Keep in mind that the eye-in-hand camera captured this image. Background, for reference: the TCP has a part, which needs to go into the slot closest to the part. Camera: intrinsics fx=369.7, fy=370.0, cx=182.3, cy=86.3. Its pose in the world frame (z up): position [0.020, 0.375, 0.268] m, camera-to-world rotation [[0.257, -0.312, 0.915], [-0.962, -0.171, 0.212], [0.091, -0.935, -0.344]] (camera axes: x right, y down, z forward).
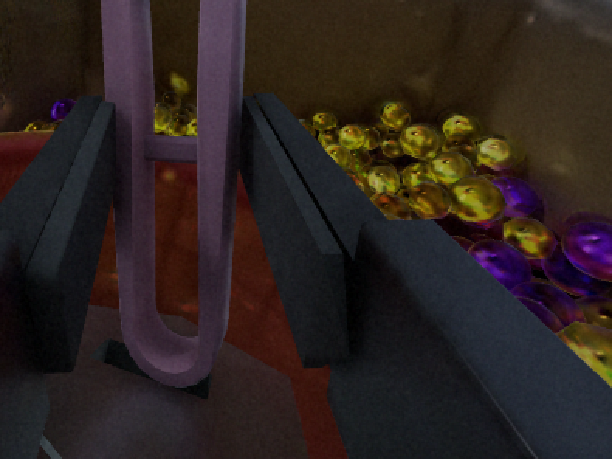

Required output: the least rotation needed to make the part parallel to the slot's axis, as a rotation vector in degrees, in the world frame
[8, 17, -6]
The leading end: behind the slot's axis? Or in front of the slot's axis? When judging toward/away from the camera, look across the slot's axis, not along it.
In front
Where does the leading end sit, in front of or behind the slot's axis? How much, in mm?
2.8 mm in front
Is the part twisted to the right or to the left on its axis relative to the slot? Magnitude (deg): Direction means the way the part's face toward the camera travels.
9° left
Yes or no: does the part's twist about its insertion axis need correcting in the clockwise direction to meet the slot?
No
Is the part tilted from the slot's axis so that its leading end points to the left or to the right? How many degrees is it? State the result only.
12° right
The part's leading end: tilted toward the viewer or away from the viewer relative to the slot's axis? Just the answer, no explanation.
Away
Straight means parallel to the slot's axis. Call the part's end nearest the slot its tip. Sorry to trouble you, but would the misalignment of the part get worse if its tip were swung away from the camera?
Yes
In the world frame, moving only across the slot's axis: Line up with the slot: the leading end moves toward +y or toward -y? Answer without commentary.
+y
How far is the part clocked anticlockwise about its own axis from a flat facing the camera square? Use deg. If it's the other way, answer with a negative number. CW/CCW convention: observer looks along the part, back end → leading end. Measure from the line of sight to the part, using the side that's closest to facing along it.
-22
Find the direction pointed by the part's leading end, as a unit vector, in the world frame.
[-0.30, -0.18, -0.94]
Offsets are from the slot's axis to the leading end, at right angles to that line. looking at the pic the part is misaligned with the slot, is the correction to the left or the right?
to the left
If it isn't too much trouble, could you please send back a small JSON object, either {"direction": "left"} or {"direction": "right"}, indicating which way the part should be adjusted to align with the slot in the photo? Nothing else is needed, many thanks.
{"direction": "left"}
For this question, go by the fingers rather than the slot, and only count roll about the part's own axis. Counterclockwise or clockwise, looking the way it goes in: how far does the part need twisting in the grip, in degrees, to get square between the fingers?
counterclockwise, 22 degrees
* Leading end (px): (175, 368)
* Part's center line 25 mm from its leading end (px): (174, 242)
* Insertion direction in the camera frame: [-0.22, 0.94, -0.24]
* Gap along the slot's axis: 1.8 mm
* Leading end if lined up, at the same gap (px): (154, 355)
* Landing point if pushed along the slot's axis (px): (173, 379)
